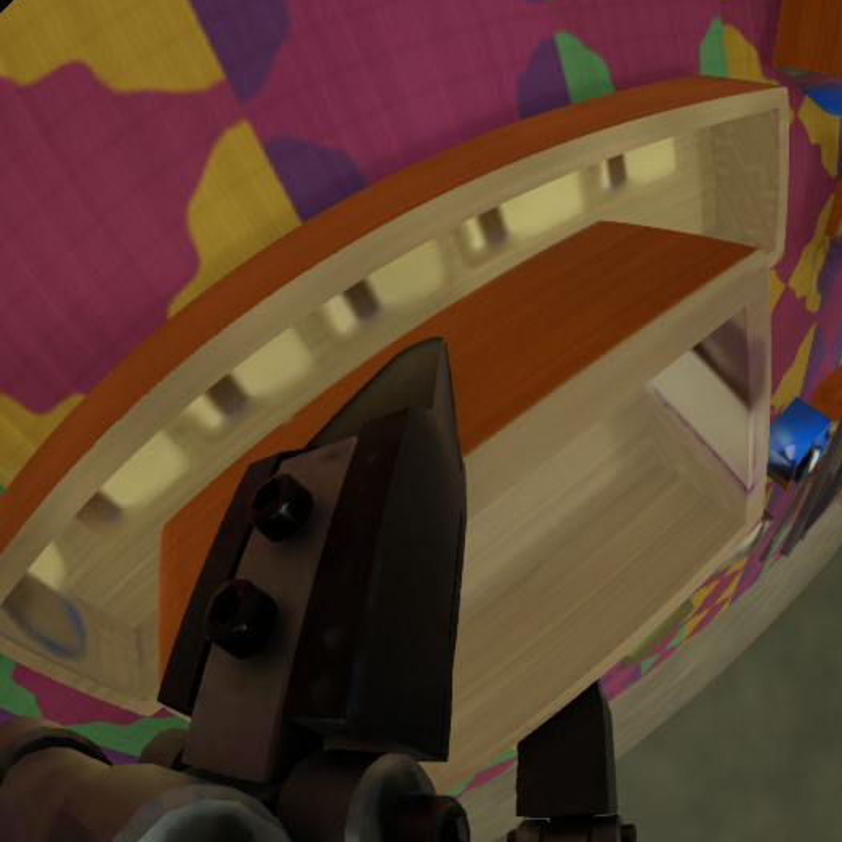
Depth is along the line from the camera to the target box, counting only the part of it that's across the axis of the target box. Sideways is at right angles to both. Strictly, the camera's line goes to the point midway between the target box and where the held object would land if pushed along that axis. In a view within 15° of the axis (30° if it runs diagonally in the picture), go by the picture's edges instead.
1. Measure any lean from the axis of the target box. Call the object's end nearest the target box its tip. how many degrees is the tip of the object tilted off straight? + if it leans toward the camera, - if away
-8°
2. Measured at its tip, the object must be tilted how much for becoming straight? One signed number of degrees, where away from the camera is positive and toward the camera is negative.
-8°
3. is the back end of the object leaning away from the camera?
no
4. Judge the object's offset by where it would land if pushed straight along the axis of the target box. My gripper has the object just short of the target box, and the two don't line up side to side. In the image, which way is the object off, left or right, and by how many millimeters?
Left, 18 mm
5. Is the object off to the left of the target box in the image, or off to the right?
It's off to the left.
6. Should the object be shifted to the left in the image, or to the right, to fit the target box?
It should be shifted to the right.
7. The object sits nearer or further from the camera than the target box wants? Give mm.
Further, 9 mm.
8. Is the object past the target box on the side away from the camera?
Yes
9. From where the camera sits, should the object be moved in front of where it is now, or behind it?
in front
